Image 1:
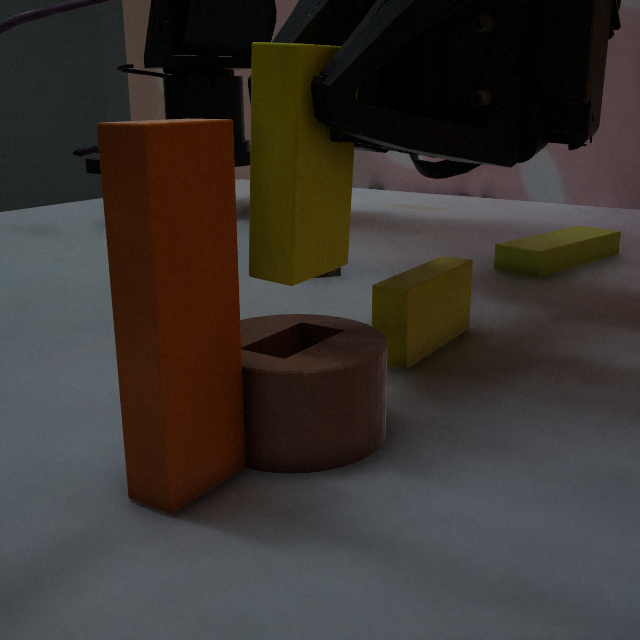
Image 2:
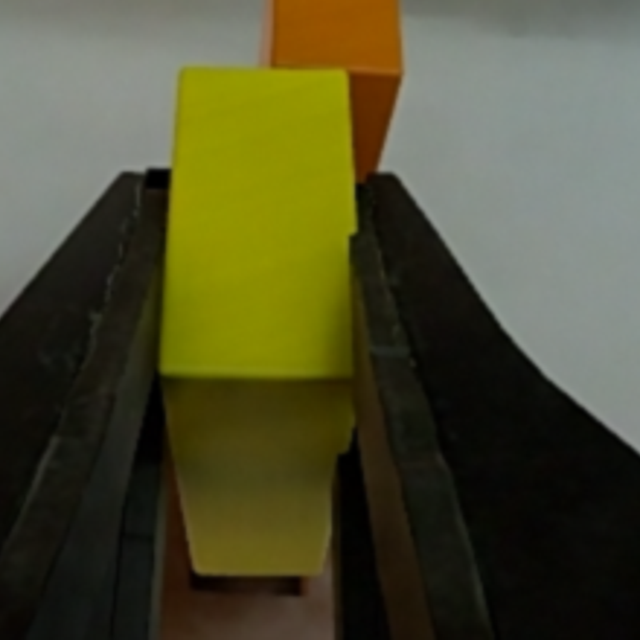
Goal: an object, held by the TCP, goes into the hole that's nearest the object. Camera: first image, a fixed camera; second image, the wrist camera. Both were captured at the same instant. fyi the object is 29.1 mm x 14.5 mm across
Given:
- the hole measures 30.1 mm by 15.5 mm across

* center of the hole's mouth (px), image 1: [293, 339]
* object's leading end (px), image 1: [300, 270]
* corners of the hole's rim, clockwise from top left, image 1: [238, 348], [301, 322], [345, 330], [284, 358]
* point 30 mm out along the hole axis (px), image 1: [292, 234]
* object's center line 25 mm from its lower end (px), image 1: [303, 180]
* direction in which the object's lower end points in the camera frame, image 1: [-0.04, 0.94, 0.32]
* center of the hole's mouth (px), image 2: [253, 491]
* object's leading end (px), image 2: [258, 464]
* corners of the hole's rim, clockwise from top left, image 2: [202, 390], [311, 397], [309, 596], [189, 590]
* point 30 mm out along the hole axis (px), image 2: [270, 415]
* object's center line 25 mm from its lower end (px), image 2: [259, 384]
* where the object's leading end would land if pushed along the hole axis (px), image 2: [248, 508]
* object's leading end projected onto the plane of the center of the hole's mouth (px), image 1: [300, 337]
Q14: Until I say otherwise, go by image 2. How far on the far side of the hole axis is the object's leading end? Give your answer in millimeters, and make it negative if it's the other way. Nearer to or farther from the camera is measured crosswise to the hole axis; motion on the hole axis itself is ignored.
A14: -2.6
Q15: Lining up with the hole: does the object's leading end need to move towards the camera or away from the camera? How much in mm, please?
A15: 2.6 mm away
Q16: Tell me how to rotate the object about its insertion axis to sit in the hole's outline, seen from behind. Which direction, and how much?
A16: Clockwise, 1.8 degrees
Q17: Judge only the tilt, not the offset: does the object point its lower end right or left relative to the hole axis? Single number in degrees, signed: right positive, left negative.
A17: 3.7
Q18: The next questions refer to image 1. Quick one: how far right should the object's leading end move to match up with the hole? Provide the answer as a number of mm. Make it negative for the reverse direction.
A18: -2.0
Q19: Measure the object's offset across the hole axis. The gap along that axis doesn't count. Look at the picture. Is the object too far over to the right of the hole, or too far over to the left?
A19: right
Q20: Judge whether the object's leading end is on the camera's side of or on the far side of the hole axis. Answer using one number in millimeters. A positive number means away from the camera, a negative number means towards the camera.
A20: 1.8
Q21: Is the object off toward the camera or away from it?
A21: away
